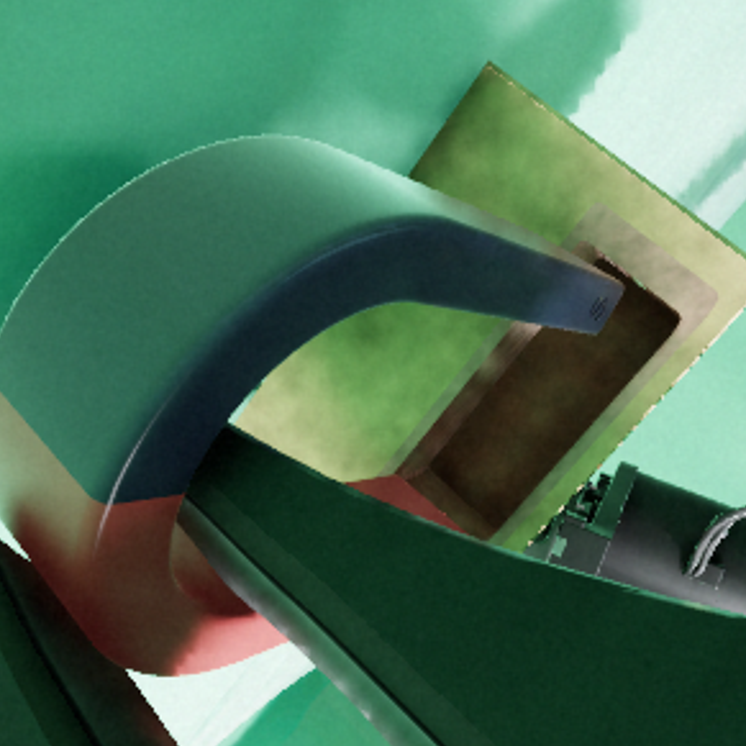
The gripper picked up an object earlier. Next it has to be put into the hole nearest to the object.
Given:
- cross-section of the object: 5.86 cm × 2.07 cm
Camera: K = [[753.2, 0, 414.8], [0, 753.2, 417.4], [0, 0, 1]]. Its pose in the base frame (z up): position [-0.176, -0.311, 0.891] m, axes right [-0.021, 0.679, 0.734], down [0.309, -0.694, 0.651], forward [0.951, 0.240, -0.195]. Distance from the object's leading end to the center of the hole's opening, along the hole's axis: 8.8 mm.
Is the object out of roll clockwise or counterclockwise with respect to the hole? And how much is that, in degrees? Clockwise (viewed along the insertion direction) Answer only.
counterclockwise, 8 degrees
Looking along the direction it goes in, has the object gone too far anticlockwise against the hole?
Yes
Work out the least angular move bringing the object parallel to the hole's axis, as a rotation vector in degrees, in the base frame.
[-7, 11, -6]
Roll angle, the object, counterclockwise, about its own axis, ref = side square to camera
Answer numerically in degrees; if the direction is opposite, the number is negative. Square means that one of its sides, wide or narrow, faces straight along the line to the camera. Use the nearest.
-36
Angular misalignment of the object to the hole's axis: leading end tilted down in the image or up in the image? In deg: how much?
down, 3 degrees
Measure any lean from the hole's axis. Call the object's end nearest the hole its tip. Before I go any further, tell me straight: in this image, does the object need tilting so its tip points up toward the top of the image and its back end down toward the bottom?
Yes
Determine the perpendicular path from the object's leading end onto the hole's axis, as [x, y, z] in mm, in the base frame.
[-0.9, 1.5, 3.5]
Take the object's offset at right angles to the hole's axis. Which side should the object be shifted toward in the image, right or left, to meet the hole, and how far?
Right, 3.8 mm
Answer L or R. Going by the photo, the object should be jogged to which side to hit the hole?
R
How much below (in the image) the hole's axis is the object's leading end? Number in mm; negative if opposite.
-0.8
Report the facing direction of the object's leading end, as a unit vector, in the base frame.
[0.77, 0.59, 0.22]
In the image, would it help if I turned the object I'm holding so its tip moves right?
No
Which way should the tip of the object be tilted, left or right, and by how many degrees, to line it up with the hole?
Left, 14 degrees
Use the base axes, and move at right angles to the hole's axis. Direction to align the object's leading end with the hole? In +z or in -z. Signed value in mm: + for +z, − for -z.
+3.5
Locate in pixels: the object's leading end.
[488, 410]
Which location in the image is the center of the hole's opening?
[521, 410]
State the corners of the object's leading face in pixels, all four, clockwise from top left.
[527, 227], [630, 286], [452, 579], [374, 509]
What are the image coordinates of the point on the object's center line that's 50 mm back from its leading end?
[286, 419]
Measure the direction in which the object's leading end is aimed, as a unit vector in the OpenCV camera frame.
[0.55, -0.03, 0.83]
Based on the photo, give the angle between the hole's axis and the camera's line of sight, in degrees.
13 degrees
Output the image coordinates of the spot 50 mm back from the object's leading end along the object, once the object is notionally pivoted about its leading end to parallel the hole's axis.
[376, 450]
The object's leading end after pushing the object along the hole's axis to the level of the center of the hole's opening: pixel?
[500, 406]
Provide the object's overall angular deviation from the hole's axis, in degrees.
14 degrees
